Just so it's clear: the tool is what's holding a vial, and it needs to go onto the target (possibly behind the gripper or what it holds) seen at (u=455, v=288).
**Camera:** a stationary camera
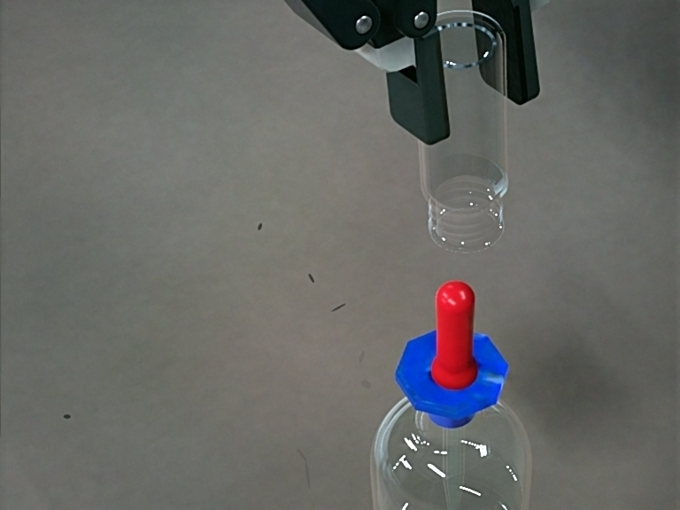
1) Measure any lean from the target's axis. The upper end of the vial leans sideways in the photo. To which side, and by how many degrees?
Left, 2°
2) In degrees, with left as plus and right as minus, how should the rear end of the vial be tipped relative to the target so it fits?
-2°
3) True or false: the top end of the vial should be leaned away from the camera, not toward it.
False
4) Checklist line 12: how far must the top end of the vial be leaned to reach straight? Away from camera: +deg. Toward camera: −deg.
-6°
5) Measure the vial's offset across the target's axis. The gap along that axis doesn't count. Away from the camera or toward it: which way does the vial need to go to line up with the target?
away
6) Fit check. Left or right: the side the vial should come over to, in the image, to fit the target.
Left
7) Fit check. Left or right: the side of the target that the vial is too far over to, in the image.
Right
